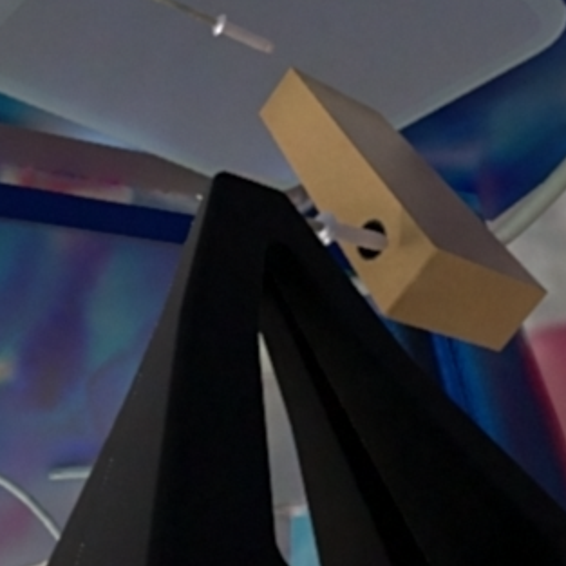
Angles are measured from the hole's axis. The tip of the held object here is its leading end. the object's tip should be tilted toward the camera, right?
yes

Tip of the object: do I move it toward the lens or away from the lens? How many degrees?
Toward the lens, 4°

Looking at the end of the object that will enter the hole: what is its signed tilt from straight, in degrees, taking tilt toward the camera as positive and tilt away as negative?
-4°

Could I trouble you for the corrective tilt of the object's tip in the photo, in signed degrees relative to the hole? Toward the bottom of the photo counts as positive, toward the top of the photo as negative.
+4°

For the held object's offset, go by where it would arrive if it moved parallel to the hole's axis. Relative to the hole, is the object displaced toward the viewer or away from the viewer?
Toward the viewer

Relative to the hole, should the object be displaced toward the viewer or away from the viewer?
Away from the viewer

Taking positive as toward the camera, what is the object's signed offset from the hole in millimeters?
+7.4 mm
